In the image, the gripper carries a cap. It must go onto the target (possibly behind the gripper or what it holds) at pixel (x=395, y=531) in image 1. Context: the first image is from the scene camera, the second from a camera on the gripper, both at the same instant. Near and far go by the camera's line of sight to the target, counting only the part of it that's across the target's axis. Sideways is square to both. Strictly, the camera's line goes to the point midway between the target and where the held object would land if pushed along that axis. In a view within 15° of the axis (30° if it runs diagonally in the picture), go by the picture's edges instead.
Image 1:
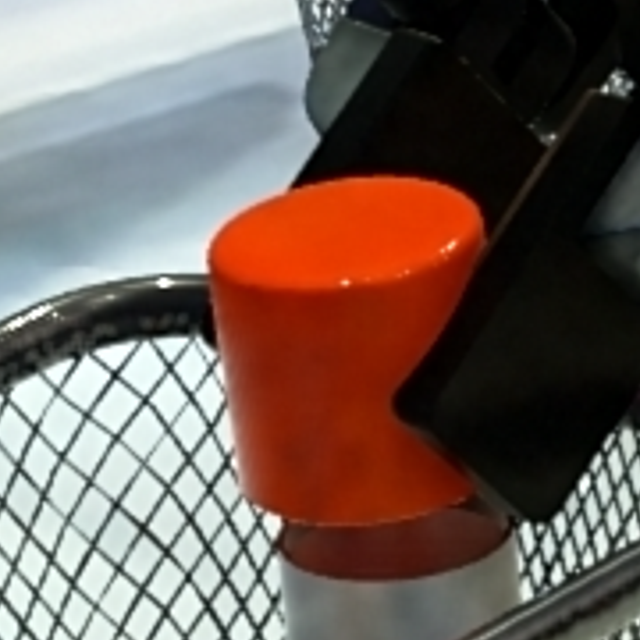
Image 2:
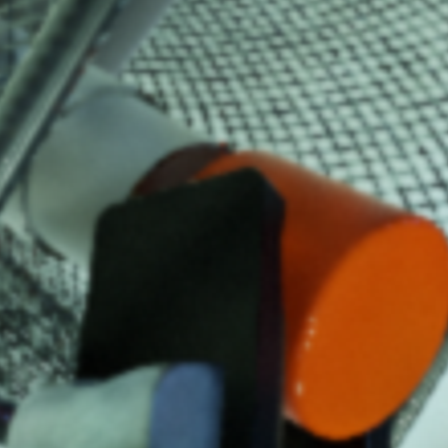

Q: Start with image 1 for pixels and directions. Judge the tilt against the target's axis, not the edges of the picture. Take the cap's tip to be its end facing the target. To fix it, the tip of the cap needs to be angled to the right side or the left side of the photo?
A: It needs to be angled to the left side.

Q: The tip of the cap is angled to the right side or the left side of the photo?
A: It is angled to the right side.

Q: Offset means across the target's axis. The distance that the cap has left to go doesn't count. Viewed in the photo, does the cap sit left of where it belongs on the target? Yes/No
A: Yes

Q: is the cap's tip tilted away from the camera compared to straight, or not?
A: yes

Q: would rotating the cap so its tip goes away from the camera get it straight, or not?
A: no
